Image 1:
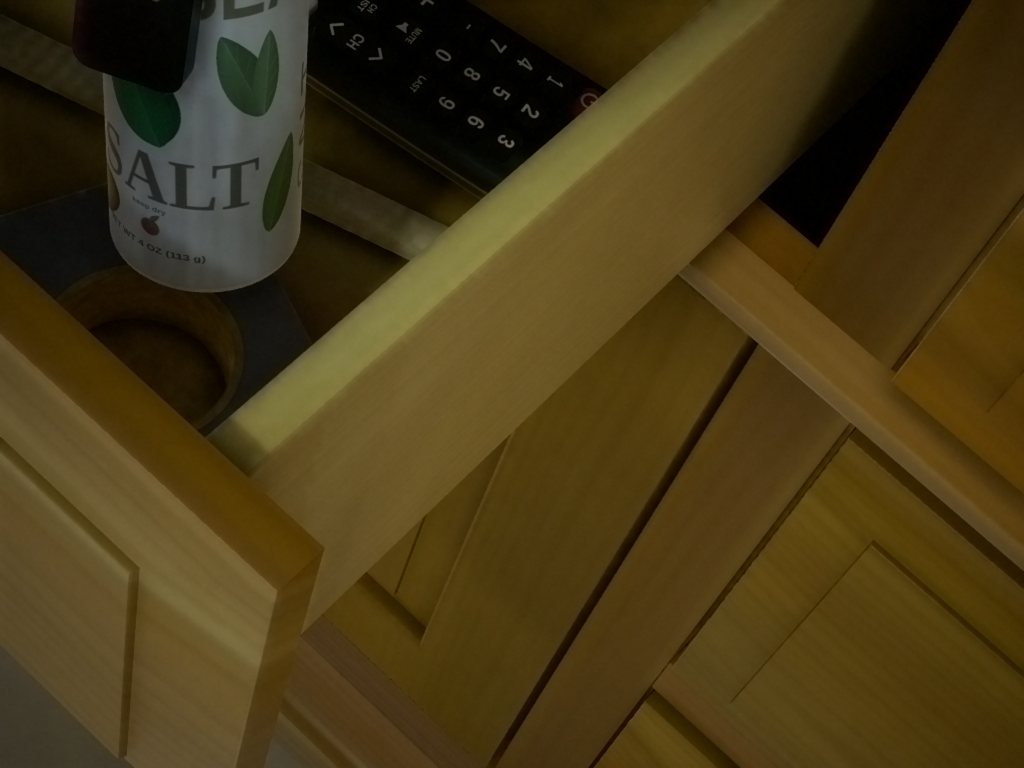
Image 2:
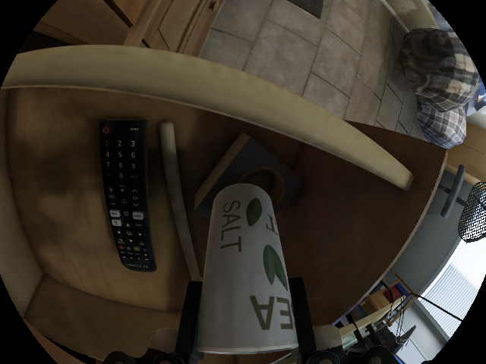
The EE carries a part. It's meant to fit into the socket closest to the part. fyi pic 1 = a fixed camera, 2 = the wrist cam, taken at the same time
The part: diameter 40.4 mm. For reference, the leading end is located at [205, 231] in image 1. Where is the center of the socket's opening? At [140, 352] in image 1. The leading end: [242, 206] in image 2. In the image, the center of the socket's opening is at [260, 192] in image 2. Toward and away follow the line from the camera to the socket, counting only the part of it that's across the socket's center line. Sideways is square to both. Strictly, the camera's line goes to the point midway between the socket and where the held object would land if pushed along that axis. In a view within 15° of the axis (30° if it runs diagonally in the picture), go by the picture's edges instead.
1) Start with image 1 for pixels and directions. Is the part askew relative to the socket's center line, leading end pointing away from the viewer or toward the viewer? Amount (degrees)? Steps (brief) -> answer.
If it were straight, the part would be seen about 33° from end-on
It's seen about 47° from end-on
Its back end leans 47 - 33 = 14° away from the viewer, so its leading end points toward the viewer
Answer: Toward, 14°

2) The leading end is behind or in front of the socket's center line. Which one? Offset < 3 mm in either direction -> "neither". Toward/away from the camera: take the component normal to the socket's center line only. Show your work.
Image 1: leading end at [205, 231], socket at [140, 352]
Image 2: leading end at [242, 206], socket at [260, 192]
Let g be the gap along the axis, d the offset away from image 1's camera, and s the offset to the right in image 1
s ≈ 11.5 mm
In image 1 it looks 27.1 mm out along the axis: 0.49 g + 0.87 d - 0.02 s = 27.1
In image 2 it looks 0.6 mm out along the axis: 0.54 g - 0.15 d - 0.83 s = 0.6
Solving: g = 23.8 mm, d = 18.0 mm
Answer: Behind

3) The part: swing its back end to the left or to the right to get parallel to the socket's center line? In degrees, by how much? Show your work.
Leading end at [205, 231]
50 mm back along its center line: [205, 45]
If it were straight, that would be at [222, 92]
The difference has a component of 21.1 px to the left
At about 5.18 px/mm, that's 21.1 / 5.18 = 4.1 mm
Its back end leans asin(4.1 / 50) = 5° that way, so its leading end points to the right
Answer: Right, 5°
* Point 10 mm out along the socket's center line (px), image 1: [142, 329]
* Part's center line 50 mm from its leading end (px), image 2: [244, 270]
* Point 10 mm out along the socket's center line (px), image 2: [264, 197]
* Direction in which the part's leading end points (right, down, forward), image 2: [-0.03, -0.55, 0.83]
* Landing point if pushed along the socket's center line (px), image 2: [235, 191]
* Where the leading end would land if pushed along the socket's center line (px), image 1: [199, 287]

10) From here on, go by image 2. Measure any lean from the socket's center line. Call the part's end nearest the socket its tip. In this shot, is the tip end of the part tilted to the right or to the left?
It's tilted to the right.

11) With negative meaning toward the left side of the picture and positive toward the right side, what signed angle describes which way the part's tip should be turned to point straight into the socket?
-14°
